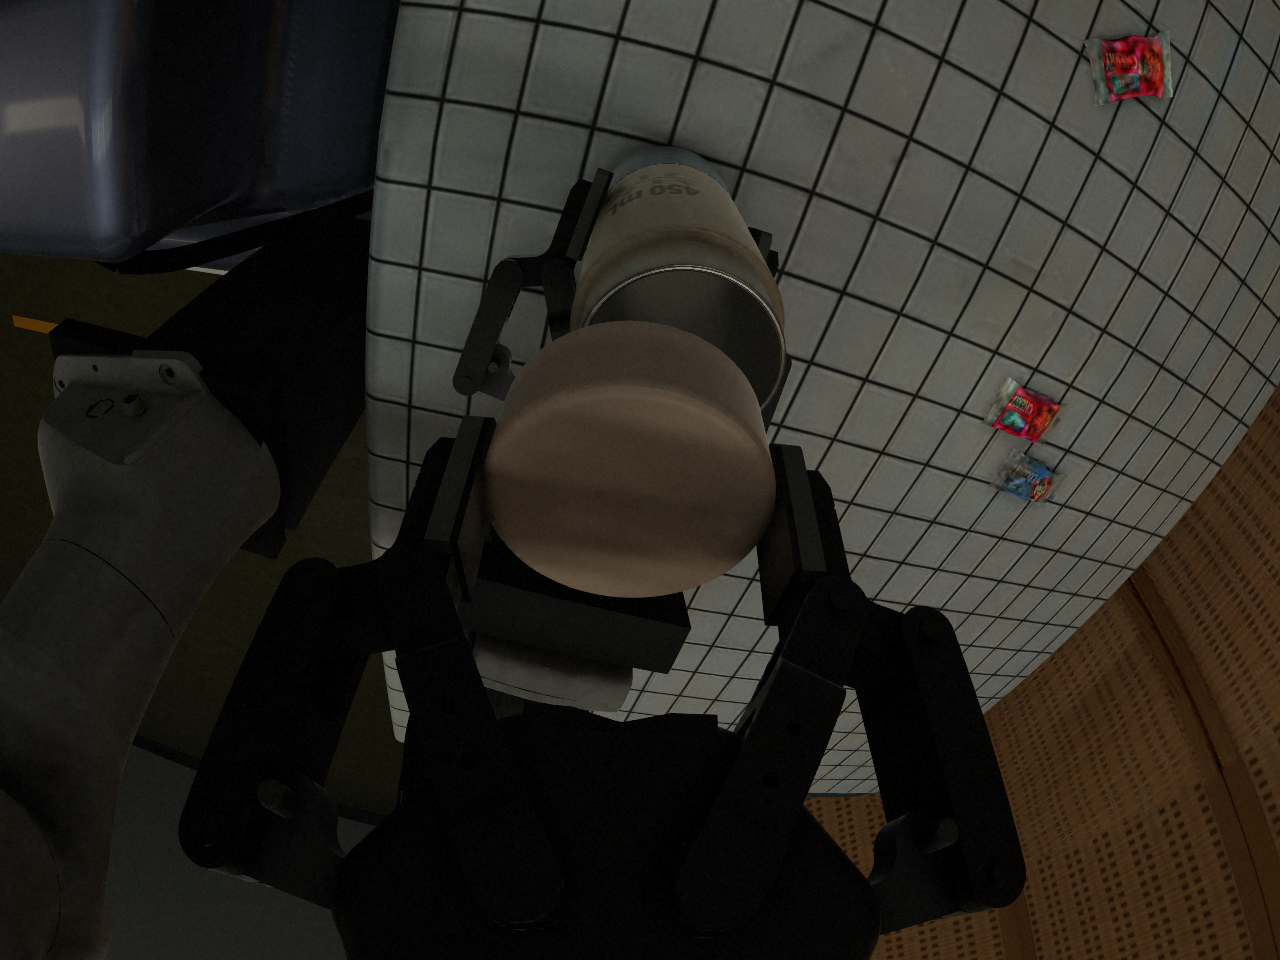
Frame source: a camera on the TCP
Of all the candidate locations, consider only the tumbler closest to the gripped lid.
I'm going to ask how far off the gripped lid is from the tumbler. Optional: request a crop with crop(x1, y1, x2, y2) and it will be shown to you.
crop(380, 110, 970, 700)
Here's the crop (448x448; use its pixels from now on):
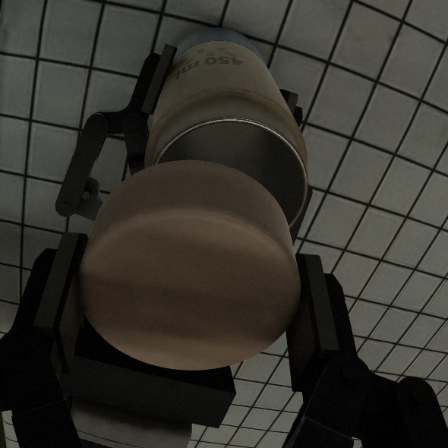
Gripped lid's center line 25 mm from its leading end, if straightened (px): x=189, y=301
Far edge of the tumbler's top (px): x=229, y=257
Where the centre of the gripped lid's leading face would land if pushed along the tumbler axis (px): x=192, y=212
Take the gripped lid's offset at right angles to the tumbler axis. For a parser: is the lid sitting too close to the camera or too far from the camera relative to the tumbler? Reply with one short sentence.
It is too far from the camera.
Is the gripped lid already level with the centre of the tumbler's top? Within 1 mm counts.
No
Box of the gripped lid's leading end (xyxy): [93, 159, 289, 317]
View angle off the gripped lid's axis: 37.7 degrees
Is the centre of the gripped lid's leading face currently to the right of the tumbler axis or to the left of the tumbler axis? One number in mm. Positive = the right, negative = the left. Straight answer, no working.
-13.3
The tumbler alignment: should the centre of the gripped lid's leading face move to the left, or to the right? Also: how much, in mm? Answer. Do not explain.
Right, 13.3 mm
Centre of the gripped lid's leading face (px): x=191, y=248
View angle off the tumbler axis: 29.5 degrees
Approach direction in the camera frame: [0.01, -0.65, 0.76]
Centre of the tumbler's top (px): x=229, y=193
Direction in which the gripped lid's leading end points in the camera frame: [0.02, -0.66, 0.75]
